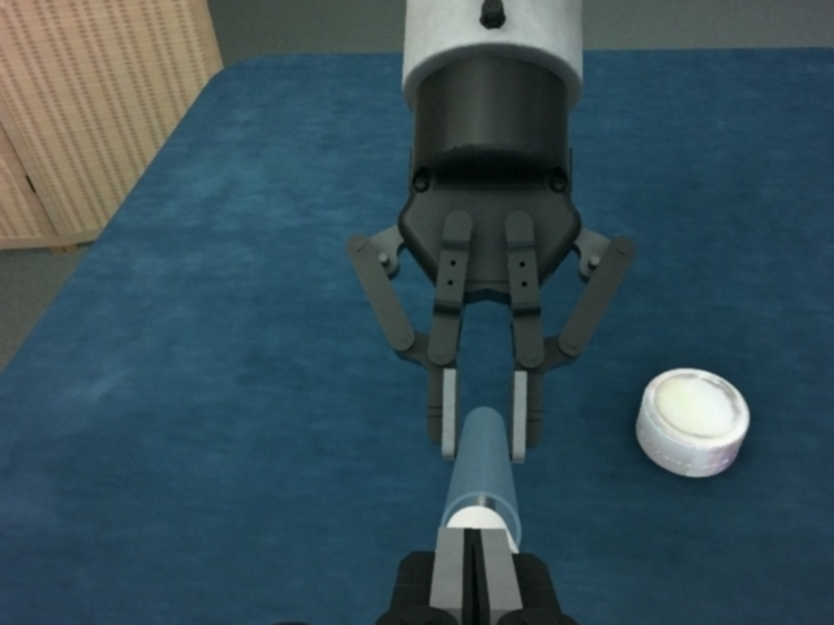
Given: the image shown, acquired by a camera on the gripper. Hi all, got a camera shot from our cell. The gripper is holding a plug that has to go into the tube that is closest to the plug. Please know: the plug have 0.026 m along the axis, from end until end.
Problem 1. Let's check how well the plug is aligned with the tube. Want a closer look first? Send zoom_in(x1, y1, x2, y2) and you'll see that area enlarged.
zoom_in(370, 420, 560, 610)
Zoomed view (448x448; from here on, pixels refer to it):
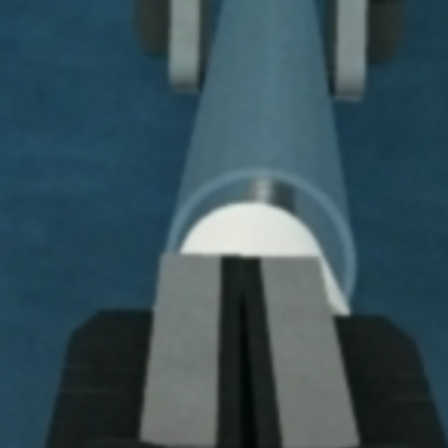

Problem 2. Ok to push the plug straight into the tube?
Not yet. Tilt the plug's tail end 5° closer to the camera, pivoting on its leading end. Move the plug 1.0 mm right and 3.1 mm farther from the camera. Then guide it straight in.
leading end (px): (251, 273)
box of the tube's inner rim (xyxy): [177, 180, 343, 350]
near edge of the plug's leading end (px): (252, 199)
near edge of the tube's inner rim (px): (262, 179)
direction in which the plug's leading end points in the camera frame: [0.08, -0.07, 0.99]
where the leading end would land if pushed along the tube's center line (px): (252, 236)
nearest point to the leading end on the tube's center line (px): (259, 304)
